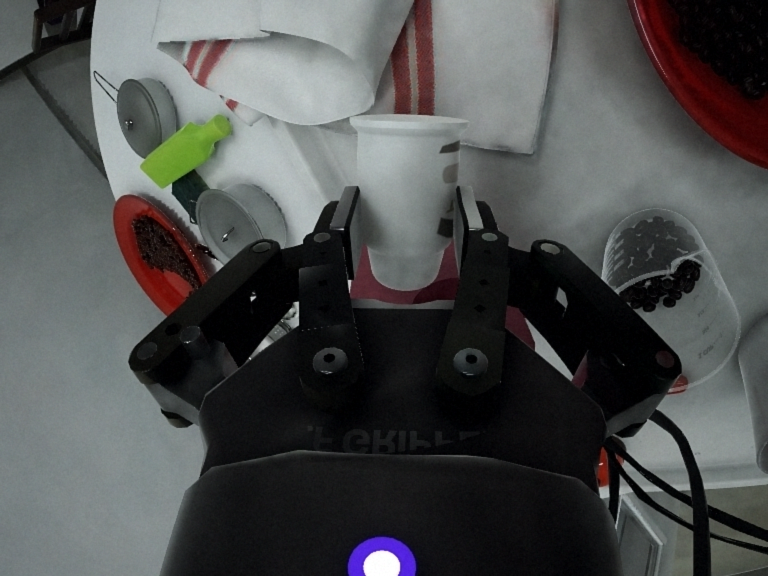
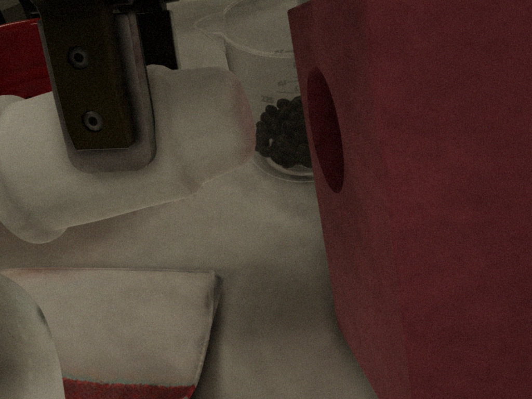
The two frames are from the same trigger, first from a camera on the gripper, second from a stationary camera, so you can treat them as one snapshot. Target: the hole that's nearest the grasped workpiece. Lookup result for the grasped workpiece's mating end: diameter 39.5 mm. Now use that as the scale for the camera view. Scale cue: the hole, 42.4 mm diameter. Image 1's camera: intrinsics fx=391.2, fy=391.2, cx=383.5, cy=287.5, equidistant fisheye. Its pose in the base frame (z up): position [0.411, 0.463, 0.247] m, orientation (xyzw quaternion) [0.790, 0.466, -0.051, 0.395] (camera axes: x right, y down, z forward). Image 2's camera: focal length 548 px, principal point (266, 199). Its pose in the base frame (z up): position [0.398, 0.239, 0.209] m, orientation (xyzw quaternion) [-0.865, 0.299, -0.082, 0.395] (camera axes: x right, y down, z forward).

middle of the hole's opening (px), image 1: (452, 300)
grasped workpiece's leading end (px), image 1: (404, 280)
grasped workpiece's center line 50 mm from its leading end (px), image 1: (408, 169)
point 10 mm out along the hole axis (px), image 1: (449, 284)
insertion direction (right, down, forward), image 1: [0.23, 0.81, 0.53]
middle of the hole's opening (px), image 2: (324, 130)
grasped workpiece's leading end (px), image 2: (247, 112)
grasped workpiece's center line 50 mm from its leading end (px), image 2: (87, 153)
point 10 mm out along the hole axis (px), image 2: (294, 136)
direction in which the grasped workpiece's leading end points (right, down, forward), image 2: [0.96, -0.22, -0.16]
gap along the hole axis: 26 mm
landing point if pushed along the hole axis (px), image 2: (334, 94)
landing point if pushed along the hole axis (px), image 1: (415, 324)
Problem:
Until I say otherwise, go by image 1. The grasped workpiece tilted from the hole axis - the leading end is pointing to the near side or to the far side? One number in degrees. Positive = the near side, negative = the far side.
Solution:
+5
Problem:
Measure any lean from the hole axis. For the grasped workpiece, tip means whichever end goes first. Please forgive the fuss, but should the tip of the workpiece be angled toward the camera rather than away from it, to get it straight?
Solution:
No
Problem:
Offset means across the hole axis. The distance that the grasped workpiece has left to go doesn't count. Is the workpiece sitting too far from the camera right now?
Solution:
No
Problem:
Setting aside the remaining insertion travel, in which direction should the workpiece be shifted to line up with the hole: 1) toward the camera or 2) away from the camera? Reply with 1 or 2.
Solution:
2
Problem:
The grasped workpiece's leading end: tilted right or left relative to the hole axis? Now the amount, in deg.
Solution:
left, 14°
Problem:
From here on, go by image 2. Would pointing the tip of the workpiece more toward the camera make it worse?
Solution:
Yes
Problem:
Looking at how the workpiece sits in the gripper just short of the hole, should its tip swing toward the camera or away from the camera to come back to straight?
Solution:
Its tip should swing 14° away from the camera.
